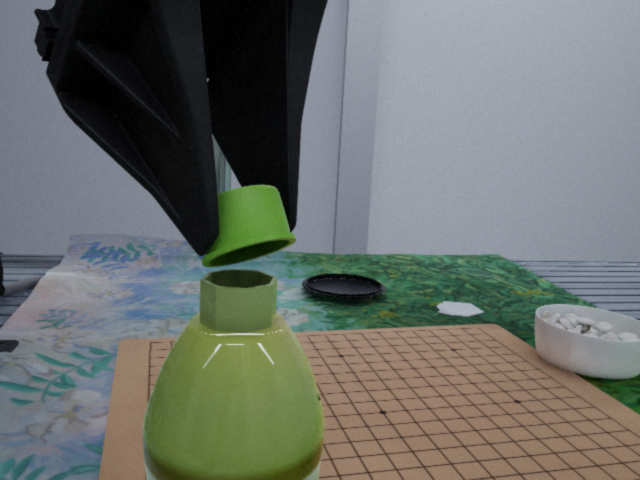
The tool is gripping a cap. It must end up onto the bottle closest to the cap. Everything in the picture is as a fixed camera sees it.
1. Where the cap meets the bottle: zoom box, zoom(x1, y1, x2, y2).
zoom(160, 140, 350, 330)
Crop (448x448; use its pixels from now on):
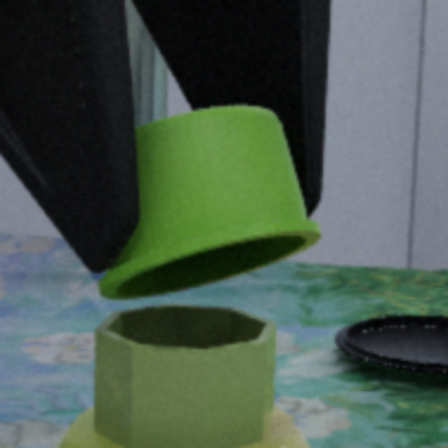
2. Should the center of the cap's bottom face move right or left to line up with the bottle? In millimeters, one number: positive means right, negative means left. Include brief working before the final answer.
Bottom at [212, 266], bottle at [187, 326]
Gap along the axis ≈ 9.9 mm
Pushed straight on, it lands at [210, 332]
Its miss has a component of 23.5 px right
Scale that way ≈ 6.88 px/mm
Offset = 23.5 / 6.88 = 3.4 mm
So: -3.4
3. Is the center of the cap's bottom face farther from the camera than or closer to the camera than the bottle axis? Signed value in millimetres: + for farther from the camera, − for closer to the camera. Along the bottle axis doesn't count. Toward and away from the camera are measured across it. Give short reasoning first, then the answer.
Bottom at [212, 266], bottle at [187, 326]
Gap along the axis ≈ 9.9 mm
Pushed straight on, it lands at [210, 332]
Its miss has a component of 5.5 px closer to the camera
Scale that way ≈ 1.84 px/mm
Offset = 5.5 / 1.84 = 3.0 mm
So: -3.0
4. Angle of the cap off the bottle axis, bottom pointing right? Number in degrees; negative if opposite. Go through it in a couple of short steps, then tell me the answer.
Bottom at [212, 266]
10 mm back along its center line: [194, 200]
If it were straight, that would be at [214, 198]
The difference has a component of 19.7 px left
At about 6.99 px/mm, that's 19.7 / 6.99 = 2.8 mm
Its back end leans asin(2.8 / 10) = 16° that way, so its bottom points right
So: 16
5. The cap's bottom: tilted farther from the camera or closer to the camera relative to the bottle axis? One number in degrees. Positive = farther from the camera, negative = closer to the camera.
-23
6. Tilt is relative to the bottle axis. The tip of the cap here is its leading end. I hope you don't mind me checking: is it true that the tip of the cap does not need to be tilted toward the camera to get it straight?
Yes
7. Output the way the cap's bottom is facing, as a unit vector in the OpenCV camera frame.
[0.28, 0.95, -0.15]
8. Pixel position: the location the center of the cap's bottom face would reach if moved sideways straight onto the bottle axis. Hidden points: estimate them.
[188, 260]
